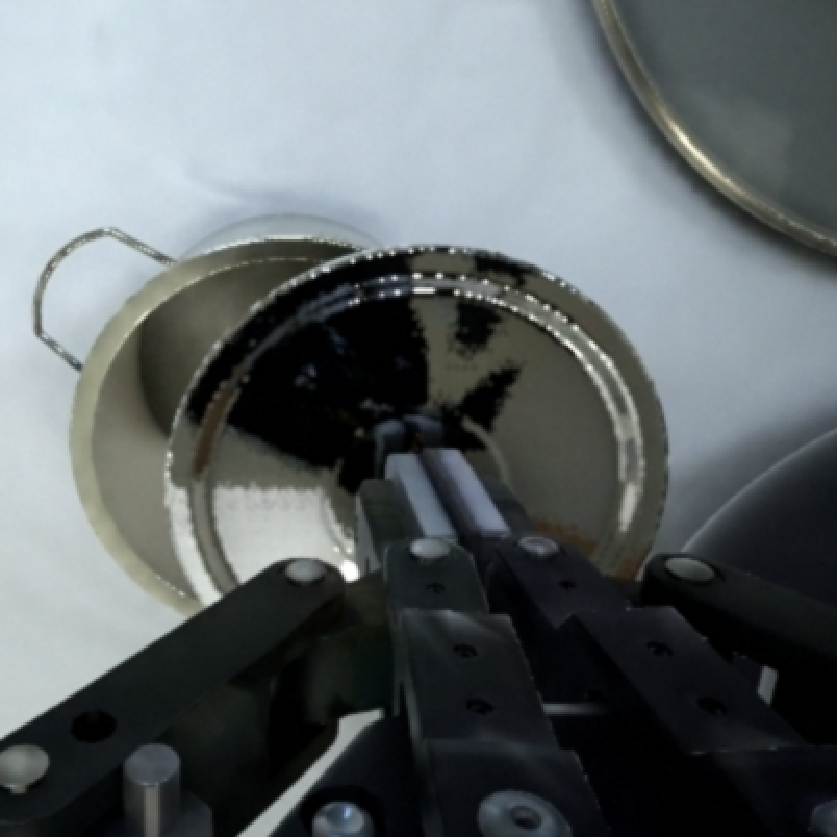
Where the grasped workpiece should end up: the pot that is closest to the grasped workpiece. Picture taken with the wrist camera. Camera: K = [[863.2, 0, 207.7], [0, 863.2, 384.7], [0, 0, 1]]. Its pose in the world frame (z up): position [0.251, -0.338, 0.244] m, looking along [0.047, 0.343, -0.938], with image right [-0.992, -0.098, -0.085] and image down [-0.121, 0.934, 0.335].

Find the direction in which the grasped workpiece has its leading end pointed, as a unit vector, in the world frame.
[0.05, 0.04, -1.00]
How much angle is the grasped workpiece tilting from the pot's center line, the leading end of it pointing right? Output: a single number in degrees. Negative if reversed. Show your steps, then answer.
Leading end at [410, 489]
10 mm back along its center line: [420, 511]
If it were straight, that would be at [417, 513]
The difference has a component of 2.9 px right
At about 5.3 px/mm, that's 2.9 / 5.3 = 0.5 mm
Its rear end leans asin(0.5 / 10) = 3° that way, so its leading end points left
Answer: -3
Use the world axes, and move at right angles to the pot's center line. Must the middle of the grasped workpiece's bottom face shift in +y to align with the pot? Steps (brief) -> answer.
Move right ≈ -25.0 mm, along [-0.96, -0.28, 0.00]
Move away from the camera ≈ -4.0 mm, along [-0.28, 0.96, 0.00]
y: -25.0 × -0.28 + -4.0 × 0.96 = 3.2 mm
Answer: yes
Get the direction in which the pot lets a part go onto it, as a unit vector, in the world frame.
[0.00, 0.00, -1.00]
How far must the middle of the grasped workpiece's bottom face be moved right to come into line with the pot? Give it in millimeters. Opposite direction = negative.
-25.0
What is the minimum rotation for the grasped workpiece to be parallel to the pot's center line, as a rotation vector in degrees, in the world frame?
[-2, 3, 0]
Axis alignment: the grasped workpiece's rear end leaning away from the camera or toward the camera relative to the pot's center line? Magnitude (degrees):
toward, 1 degree
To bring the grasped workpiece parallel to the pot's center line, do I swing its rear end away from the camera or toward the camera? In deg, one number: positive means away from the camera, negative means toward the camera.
1
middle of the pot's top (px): [286, 456]
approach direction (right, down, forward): [0.09, -0.34, 0.94]
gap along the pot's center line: 15.6 mm
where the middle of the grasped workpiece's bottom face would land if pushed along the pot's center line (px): [401, 458]
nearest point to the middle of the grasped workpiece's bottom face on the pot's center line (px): [286, 488]
